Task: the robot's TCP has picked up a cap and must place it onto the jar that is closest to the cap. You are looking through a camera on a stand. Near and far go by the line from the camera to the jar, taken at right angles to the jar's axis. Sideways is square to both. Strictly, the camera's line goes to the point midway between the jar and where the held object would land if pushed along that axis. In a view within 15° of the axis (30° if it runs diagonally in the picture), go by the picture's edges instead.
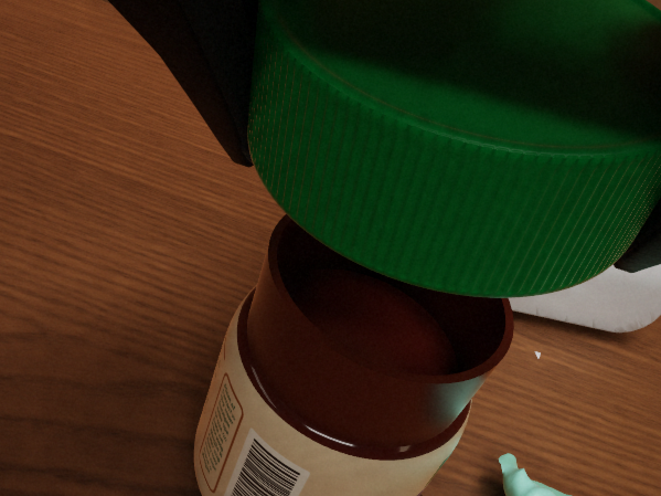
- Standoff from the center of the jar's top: 40.1 mm
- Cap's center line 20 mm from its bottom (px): (477,41)
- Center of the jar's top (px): (393,276)

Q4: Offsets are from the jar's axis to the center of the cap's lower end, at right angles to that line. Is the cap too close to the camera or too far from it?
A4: Too close

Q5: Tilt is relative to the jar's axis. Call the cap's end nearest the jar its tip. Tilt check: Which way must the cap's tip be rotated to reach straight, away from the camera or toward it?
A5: The tip must be rotated 9° toward the camera.

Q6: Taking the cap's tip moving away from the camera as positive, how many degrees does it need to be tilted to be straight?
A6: -9°
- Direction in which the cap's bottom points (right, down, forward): [-0.13, 0.70, 0.70]
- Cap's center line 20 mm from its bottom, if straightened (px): (494,39)
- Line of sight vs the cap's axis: 55°
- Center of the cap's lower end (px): (442,146)

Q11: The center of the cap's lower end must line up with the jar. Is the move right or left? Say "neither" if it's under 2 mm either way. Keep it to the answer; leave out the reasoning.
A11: Right
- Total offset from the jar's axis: 12.9 mm
